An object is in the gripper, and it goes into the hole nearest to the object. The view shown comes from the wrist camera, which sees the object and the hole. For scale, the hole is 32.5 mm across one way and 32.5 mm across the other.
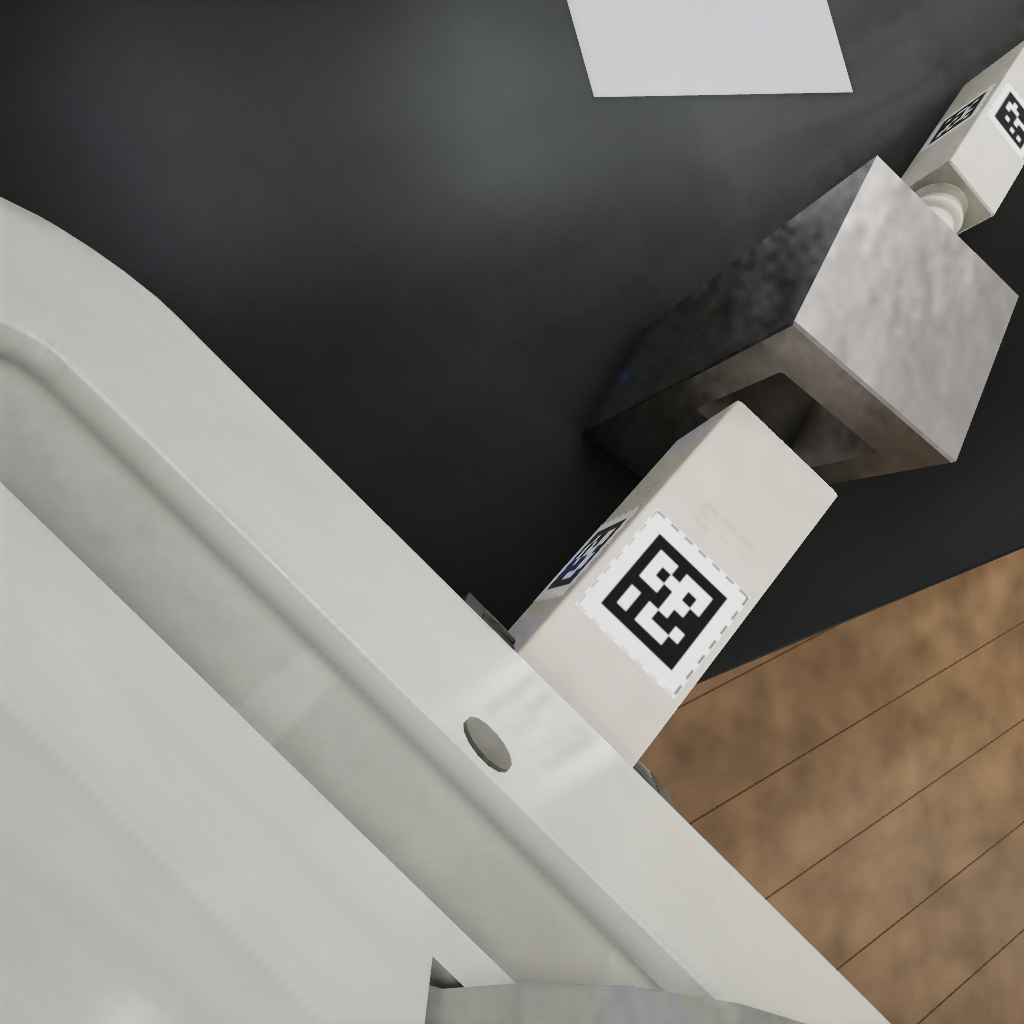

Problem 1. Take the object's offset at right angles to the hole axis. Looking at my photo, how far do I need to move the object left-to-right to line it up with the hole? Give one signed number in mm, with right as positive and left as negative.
+2.6 mm

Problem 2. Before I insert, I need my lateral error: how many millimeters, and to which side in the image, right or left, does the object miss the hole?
2.6 mm, left

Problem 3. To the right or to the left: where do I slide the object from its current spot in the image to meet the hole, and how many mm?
To the right, 2.6 mm

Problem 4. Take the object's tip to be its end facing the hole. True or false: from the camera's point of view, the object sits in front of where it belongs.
True

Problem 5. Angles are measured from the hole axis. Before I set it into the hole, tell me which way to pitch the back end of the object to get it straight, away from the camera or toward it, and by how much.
Away from the camera by 5°

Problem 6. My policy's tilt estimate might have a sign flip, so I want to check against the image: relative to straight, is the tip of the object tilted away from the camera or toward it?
The tip is tilted away from the camera.

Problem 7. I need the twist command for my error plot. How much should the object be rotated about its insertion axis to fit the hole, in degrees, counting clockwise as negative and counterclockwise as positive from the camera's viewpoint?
-9°

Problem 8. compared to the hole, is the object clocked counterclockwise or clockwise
counterclockwise

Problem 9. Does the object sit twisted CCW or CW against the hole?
It sits twisted 9° CCW.

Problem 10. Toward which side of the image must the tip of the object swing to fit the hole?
Left

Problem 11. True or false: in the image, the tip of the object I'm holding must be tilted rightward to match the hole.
False
